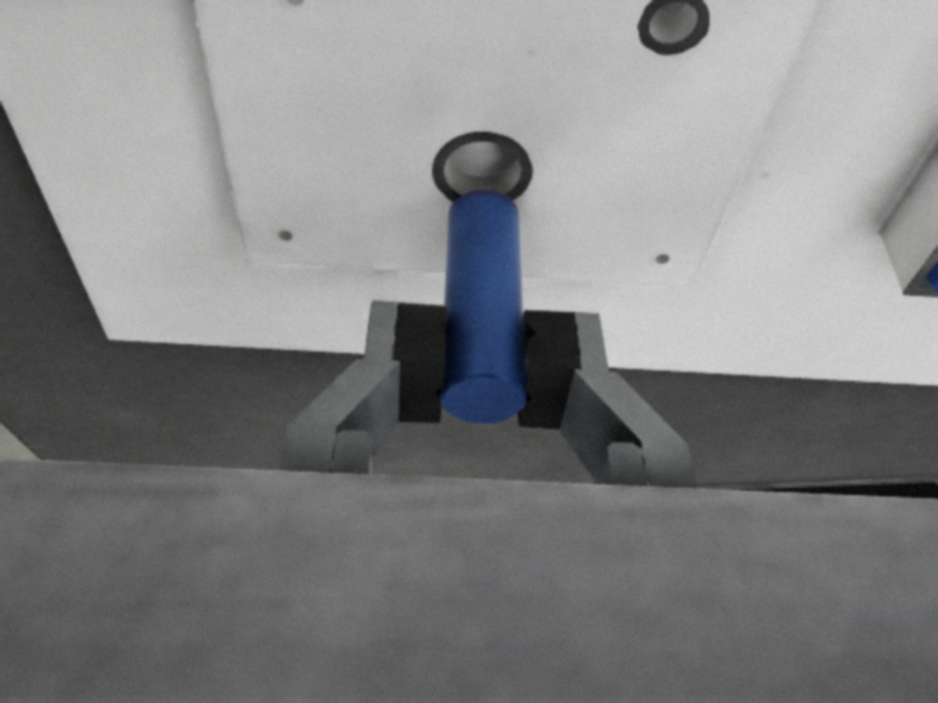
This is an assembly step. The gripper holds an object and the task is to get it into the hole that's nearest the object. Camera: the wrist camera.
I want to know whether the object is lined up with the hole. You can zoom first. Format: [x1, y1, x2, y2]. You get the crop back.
[260, 20, 670, 430]
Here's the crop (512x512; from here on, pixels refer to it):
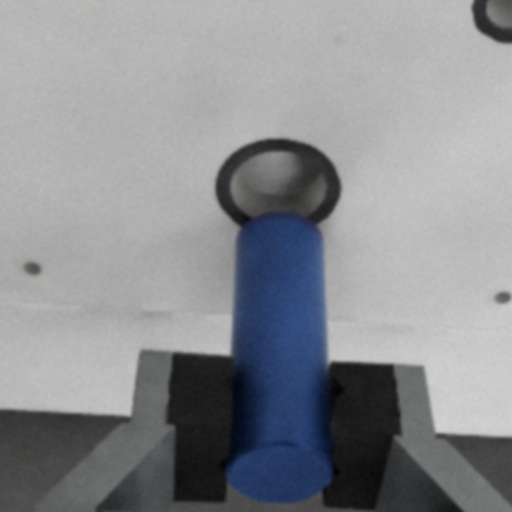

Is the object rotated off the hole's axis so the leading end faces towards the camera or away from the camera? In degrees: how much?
Away, 1 degree

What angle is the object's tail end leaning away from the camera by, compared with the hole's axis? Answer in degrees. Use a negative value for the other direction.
-1

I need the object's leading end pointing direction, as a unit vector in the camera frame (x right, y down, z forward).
[0.01, -0.79, 0.62]

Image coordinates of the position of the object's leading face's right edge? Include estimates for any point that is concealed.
(324, 243)

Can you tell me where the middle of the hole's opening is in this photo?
(278, 189)

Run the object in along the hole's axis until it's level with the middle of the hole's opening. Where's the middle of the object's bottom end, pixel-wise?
(279, 231)

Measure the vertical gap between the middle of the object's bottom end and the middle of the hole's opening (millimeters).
3 mm

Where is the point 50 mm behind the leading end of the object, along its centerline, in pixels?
(279, 473)

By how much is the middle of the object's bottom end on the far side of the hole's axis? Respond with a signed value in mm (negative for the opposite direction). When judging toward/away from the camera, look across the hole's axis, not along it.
10

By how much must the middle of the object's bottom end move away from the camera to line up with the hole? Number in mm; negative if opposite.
-10

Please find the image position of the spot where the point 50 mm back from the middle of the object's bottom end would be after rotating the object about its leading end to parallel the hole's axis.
(277, 477)

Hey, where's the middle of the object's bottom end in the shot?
(279, 243)

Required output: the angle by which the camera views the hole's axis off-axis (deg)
41 degrees
